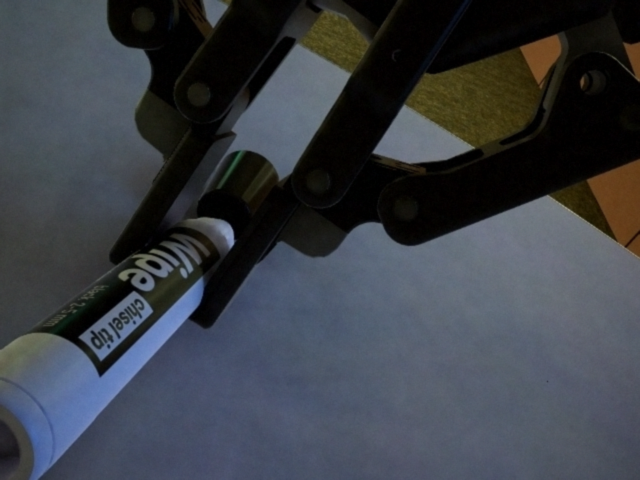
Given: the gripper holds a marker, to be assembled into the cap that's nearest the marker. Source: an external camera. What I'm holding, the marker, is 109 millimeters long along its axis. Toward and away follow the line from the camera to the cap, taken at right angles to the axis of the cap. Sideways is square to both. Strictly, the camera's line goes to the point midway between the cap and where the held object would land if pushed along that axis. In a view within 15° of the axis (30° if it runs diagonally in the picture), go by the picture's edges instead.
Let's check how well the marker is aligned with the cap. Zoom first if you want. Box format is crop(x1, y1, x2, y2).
crop(80, 160, 290, 370)
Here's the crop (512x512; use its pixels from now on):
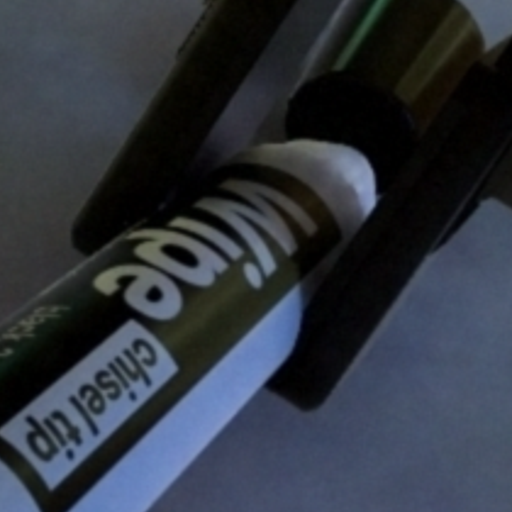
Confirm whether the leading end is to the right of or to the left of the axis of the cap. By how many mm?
1.7 mm right
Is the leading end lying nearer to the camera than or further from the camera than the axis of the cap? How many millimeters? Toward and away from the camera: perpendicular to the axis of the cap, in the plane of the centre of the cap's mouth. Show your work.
Leading end at (339, 179), cap at (350, 136)
Gap along the axis ≈ 7.6 mm
Pushed straight in, it lands at (362, 145)
Its miss has a component of 0.1 px further from the camera
Scale that way ≈ 6.96 px/mm
Offset = 0.1 / 6.96 = 0.0 mm
Answer: 0.0 mm
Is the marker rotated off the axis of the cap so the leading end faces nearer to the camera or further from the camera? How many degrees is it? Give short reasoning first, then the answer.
If it were straight, the marker would be seen about 38° from end-on
It's seen about 25° from end-on
Its back end leans 38 - 25 = 13° nearer to the camera, so its leading end points further from the camera
Answer: 13° further
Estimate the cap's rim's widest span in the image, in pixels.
129
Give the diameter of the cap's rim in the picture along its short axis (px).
102
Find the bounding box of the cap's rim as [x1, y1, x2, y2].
[290, 80, 411, 190]
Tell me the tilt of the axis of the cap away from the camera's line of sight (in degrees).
37
